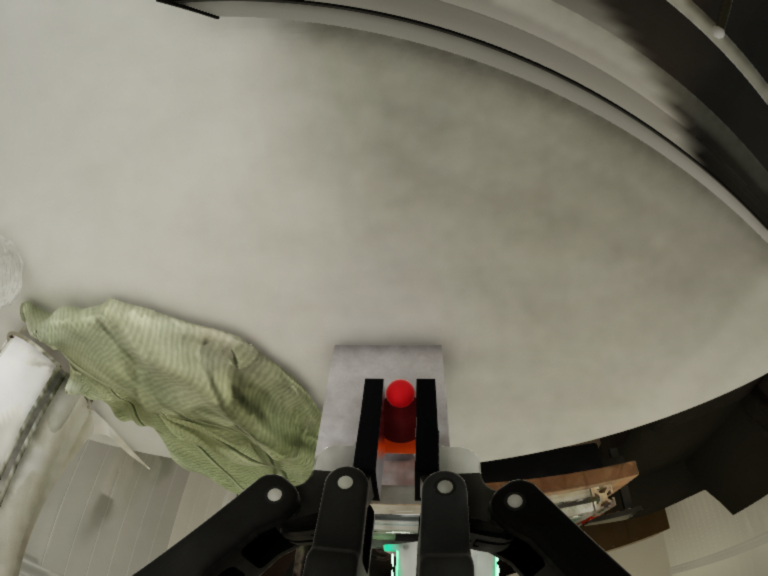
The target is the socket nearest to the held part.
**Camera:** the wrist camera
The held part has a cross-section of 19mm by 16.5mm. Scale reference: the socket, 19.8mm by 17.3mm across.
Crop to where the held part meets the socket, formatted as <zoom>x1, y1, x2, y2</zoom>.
<zoom>340, 370, 500, 530</zoom>
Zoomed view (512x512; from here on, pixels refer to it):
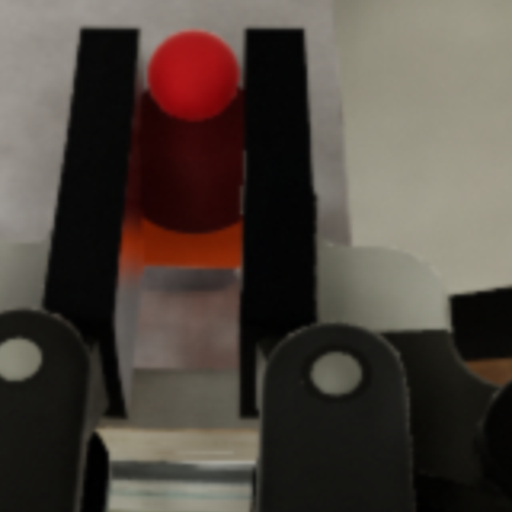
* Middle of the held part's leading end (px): [195, 225]
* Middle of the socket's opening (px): [168, 236]
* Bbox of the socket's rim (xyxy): [94, 183, 238, 292]
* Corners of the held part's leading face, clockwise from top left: [127, 177], [269, 180], [270, 275], [115, 271]
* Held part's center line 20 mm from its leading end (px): [194, 113]
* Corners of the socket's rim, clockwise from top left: [102, 183], [238, 184], [238, 292], [94, 289]
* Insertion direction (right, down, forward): [0.05, 0.77, 0.63]
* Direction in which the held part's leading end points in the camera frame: [0.04, 0.90, 0.43]
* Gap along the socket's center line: 21 mm
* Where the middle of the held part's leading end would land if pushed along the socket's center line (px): [196, 288]
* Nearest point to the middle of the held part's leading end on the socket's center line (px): [164, 168]
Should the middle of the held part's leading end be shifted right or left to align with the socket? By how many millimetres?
Left, 4 mm
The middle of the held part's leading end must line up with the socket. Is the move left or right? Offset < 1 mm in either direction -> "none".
Left
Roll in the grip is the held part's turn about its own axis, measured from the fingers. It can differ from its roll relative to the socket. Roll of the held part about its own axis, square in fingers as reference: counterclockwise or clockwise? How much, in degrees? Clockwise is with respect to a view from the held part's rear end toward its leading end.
0 degrees
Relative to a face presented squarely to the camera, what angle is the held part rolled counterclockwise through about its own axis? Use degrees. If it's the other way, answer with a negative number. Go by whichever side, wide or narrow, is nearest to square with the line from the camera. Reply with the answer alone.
-3
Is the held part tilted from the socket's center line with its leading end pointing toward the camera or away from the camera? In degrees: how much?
Toward, 13 degrees
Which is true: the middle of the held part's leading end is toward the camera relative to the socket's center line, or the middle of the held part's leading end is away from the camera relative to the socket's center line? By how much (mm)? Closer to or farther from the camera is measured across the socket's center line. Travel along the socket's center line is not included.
Toward, 8 mm
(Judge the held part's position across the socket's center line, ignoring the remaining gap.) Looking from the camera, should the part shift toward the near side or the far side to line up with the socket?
Far side
